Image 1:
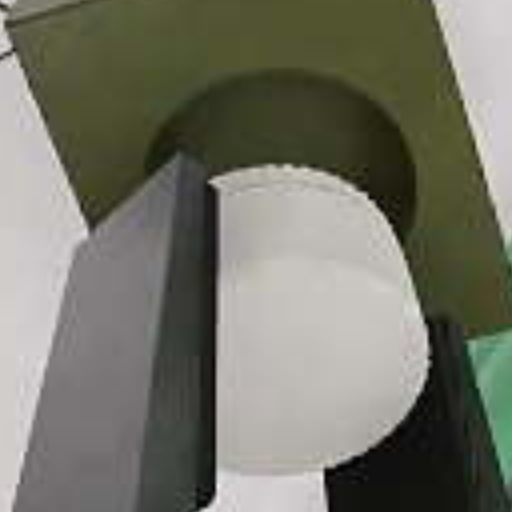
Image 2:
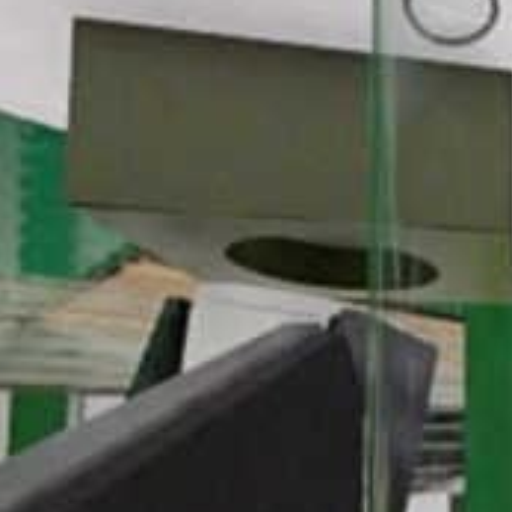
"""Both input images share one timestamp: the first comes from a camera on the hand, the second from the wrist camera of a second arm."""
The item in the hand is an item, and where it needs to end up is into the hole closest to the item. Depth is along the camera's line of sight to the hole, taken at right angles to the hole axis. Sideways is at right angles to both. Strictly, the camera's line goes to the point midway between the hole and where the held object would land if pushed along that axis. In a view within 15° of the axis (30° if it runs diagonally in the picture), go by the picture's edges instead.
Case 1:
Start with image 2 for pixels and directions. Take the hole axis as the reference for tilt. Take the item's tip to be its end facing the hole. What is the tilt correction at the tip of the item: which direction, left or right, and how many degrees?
Left, 7°

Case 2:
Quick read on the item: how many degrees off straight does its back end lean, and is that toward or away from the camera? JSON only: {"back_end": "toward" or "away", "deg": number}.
{"back_end": "away", "deg": 5}

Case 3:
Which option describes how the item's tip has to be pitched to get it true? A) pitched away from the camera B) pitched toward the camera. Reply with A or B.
A

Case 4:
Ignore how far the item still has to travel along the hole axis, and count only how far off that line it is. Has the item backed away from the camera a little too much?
No

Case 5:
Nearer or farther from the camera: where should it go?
farther

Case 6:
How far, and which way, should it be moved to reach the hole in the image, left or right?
6.1 mm right

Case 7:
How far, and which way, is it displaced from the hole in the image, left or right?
6.1 mm left
